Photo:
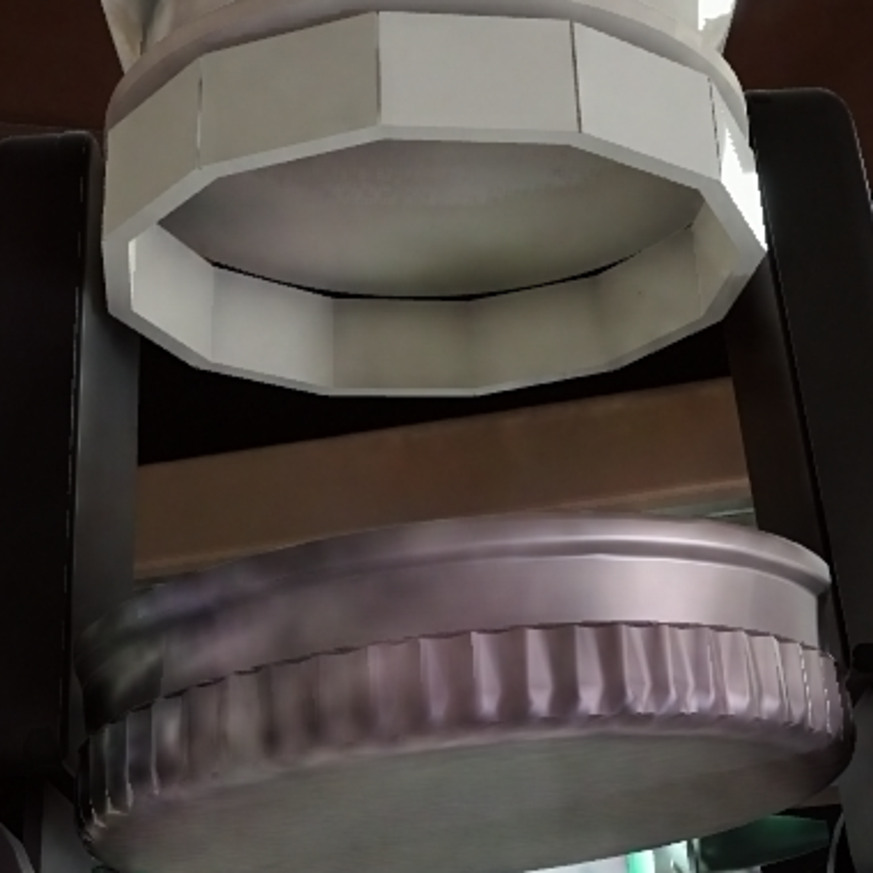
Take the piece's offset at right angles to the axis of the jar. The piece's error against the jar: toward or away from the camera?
Away

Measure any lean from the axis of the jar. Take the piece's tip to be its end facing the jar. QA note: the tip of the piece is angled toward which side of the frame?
Left

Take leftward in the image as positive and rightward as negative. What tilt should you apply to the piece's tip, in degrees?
-3°

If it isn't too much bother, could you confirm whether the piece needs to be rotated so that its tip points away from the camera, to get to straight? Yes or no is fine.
No
